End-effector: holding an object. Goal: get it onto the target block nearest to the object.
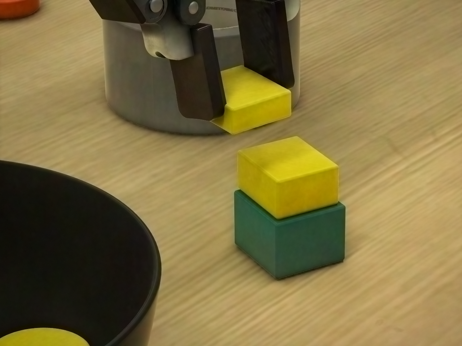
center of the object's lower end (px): (237, 112)
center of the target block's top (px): (287, 157)
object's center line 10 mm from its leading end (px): (237, 88)
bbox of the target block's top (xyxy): [235, 134, 340, 181]
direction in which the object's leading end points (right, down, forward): [0.02, 0.89, 0.45]
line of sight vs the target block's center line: 64 deg
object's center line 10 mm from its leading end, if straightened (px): (237, 88)
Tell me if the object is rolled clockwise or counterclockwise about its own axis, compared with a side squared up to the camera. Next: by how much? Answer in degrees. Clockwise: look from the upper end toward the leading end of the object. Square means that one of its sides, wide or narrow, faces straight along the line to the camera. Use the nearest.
counterclockwise, 35 deg
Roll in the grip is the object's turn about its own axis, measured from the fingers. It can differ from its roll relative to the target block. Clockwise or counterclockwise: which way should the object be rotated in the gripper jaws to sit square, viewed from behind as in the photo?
Counterclockwise
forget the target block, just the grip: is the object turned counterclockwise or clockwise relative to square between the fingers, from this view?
clockwise
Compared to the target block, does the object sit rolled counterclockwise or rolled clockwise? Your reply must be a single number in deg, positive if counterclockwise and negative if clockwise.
7
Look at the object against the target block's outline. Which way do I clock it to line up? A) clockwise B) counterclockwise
A
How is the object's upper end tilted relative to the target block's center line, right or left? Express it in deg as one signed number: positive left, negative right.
0
